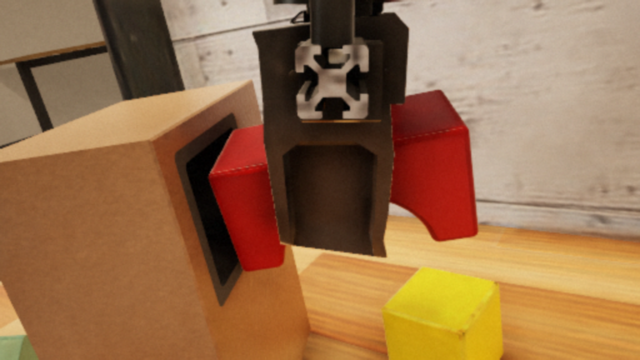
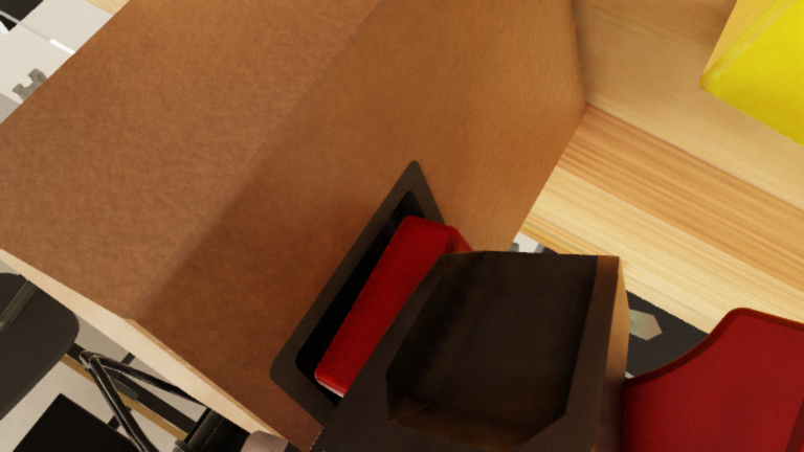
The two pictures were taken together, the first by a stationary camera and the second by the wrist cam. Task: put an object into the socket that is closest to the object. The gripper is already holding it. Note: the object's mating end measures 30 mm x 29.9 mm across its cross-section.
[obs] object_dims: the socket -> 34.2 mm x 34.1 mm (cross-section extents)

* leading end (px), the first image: (236, 198)
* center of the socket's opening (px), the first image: (227, 201)
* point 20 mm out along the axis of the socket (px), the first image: (297, 193)
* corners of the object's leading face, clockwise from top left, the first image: (230, 129), (259, 215), (242, 275), (205, 175)
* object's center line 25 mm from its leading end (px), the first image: (324, 182)
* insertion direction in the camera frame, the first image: [-0.97, 0.12, 0.21]
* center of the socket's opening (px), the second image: (389, 320)
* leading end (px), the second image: (400, 327)
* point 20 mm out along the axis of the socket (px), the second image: (490, 363)
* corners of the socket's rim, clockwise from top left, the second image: (410, 185), (459, 291), (371, 442), (291, 362)
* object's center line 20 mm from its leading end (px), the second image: (499, 370)
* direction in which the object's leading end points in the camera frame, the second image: [-0.76, -0.23, 0.61]
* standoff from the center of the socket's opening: 2.7 mm
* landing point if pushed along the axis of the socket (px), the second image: (388, 322)
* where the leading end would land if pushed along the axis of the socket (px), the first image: (227, 199)
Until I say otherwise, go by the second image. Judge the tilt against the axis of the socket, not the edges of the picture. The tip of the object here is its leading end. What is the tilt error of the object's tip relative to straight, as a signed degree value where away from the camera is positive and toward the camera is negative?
+6°
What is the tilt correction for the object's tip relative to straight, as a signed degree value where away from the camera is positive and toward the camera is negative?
-6°
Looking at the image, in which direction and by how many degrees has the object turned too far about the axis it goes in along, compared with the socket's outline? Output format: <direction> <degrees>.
counterclockwise 7
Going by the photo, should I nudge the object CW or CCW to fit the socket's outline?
Nudge it 7° CW.
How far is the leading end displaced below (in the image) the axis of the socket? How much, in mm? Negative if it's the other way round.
0.4
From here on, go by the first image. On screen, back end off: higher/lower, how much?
Higher, 4°
